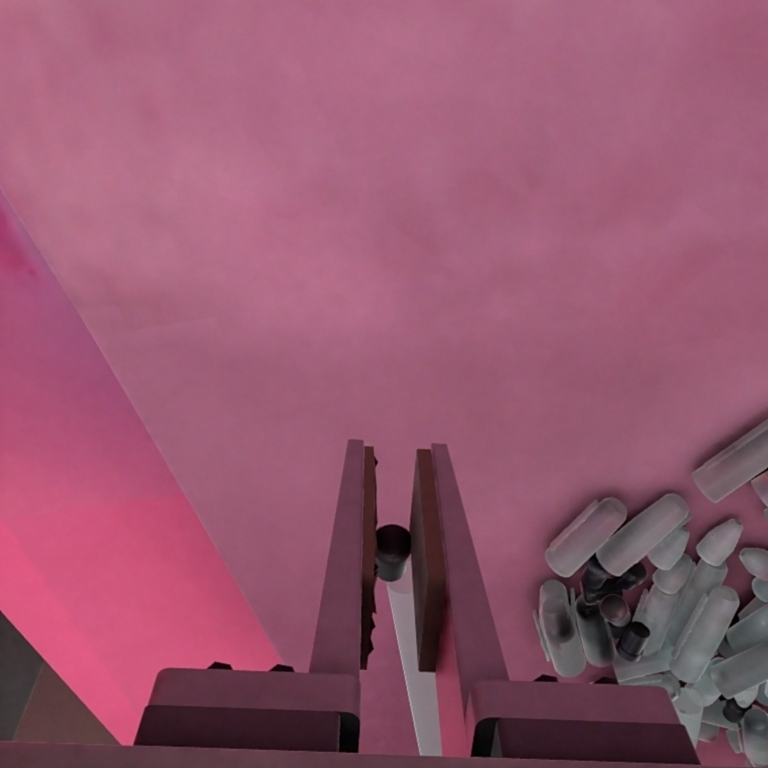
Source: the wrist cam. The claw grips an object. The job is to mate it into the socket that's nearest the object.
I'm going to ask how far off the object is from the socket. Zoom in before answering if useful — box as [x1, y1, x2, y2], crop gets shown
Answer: [340, 510, 450, 620]
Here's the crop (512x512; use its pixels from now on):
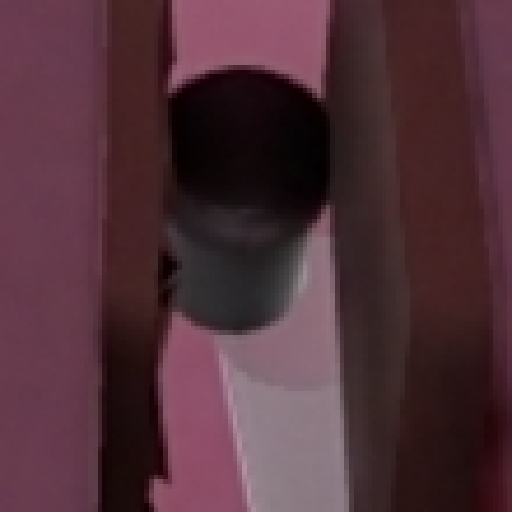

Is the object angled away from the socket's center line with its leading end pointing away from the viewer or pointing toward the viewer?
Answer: away

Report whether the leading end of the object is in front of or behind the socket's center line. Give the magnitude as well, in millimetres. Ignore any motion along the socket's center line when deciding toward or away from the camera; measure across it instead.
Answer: behind, 0.9 mm

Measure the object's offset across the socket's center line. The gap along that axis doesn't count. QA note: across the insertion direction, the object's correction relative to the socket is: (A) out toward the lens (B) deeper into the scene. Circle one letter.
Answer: A

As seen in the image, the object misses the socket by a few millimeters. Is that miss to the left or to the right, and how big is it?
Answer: To the left, 3.4 mm

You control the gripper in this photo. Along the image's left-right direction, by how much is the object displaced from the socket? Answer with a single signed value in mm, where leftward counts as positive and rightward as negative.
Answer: +3.4 mm

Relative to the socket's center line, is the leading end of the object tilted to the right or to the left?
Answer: left

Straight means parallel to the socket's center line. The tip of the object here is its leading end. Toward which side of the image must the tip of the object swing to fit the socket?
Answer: Right
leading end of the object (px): (231, 268)
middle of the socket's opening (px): (312, 311)
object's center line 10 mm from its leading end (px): (242, 156)
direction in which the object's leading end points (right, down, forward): [-0.04, 0.68, 0.74]
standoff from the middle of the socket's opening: 3.0 mm
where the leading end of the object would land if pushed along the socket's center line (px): (240, 311)
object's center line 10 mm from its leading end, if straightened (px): (203, 120)
